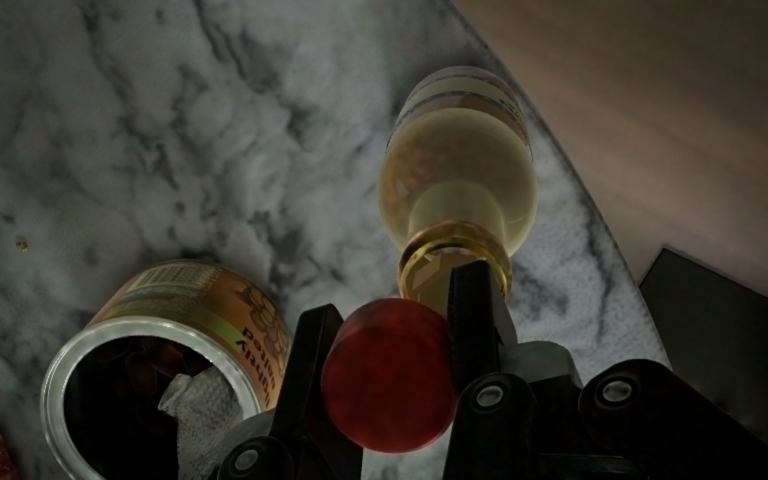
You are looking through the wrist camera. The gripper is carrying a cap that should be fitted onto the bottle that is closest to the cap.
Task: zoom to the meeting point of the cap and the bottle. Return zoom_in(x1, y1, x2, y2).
zoom_in(290, 170, 600, 480)
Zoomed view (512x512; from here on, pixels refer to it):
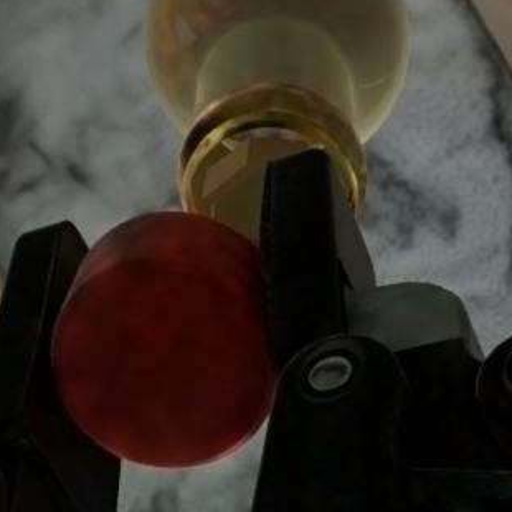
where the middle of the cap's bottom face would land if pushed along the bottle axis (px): (193,229)
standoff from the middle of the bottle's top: 23 mm
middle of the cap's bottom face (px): (178,311)
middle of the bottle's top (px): (271,233)

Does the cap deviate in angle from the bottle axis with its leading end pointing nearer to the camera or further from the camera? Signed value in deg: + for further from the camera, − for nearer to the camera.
1

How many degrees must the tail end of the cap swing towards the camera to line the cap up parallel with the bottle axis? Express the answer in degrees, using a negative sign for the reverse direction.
-1

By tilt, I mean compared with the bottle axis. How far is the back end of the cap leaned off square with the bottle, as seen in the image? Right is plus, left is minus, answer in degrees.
-2°
